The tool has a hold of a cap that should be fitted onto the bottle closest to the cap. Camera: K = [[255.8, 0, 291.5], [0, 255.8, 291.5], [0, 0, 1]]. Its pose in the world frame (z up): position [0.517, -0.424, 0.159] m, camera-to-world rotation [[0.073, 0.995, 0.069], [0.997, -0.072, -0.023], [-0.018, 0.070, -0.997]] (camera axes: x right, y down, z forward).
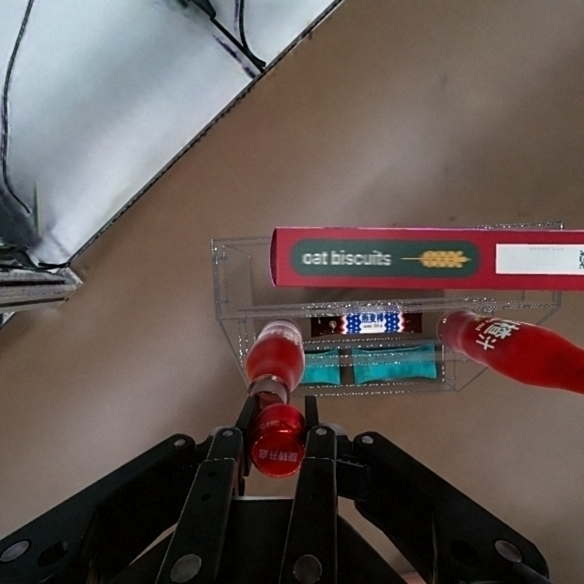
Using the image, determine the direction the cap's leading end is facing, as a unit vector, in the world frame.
[-0.10, 0.00, -1.00]
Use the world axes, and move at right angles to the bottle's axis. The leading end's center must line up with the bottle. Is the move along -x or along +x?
-x
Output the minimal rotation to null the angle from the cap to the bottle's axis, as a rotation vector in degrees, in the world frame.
[0, -6, 0]
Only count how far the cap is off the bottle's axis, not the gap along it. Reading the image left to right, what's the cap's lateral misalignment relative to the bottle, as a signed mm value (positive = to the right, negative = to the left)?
+10 mm
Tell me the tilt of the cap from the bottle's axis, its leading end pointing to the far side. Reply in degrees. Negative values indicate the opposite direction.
-5.5
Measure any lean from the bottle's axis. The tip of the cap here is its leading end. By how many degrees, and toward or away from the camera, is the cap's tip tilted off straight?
5.5 degrees, toward the camera.
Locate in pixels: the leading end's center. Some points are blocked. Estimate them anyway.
(280, 426)
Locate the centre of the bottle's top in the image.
(265, 410)
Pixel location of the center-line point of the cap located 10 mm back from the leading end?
(279, 440)
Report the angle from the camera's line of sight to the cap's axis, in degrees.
37.6 degrees
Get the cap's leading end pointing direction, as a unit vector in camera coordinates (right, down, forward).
[0.01, -0.17, 0.99]
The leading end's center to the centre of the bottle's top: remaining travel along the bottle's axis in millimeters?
15 mm
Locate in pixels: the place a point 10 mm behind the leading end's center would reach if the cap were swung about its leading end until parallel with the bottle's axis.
(279, 438)
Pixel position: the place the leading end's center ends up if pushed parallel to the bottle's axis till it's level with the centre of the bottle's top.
(282, 412)
